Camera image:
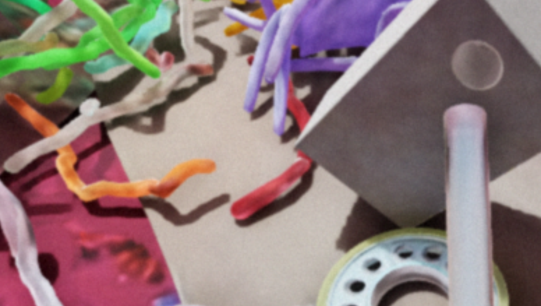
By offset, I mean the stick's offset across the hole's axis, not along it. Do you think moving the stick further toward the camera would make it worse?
No

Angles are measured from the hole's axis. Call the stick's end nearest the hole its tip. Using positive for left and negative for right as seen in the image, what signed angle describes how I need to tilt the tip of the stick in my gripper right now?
-19°

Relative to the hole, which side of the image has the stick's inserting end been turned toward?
Left

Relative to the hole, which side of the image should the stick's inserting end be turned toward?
Right

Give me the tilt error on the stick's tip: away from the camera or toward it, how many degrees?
Toward the camera, 22°

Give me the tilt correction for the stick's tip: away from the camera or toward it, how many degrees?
Away from the camera, 22°
